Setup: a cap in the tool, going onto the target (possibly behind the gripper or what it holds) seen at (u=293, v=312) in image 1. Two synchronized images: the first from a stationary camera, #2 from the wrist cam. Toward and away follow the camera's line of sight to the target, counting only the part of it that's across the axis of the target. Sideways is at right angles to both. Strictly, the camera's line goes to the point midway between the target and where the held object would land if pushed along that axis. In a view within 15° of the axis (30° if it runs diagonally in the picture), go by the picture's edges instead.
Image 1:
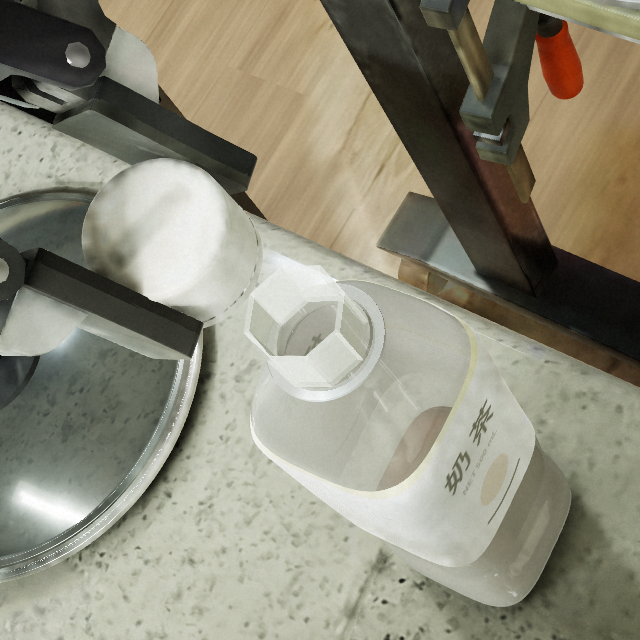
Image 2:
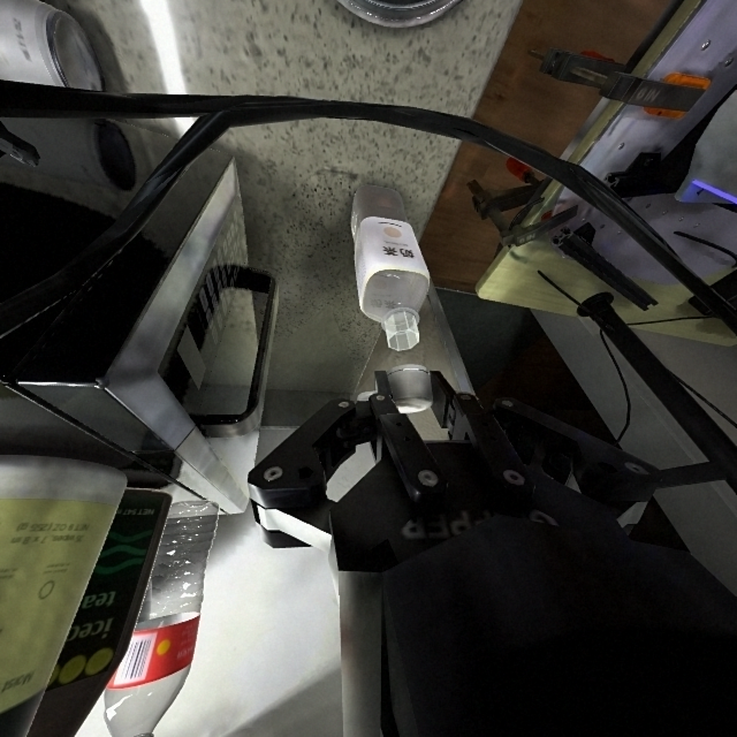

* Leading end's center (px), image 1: (192, 262)
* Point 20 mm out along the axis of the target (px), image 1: (262, 277)
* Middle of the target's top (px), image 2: (403, 340)
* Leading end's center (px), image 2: (406, 374)
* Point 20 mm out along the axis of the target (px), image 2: (408, 361)
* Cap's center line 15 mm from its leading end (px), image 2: (408, 395)
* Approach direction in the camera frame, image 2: [-0.09, -0.83, 0.55]
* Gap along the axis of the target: 36 mm
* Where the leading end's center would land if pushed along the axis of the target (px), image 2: (398, 334)
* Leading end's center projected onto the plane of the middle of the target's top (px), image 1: (257, 326)
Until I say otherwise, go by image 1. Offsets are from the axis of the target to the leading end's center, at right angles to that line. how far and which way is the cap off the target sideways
9 mm left
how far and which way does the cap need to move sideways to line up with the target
9 mm right
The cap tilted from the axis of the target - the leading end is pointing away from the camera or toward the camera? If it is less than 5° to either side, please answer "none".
Away
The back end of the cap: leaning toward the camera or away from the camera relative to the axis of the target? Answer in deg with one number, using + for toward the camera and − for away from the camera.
9
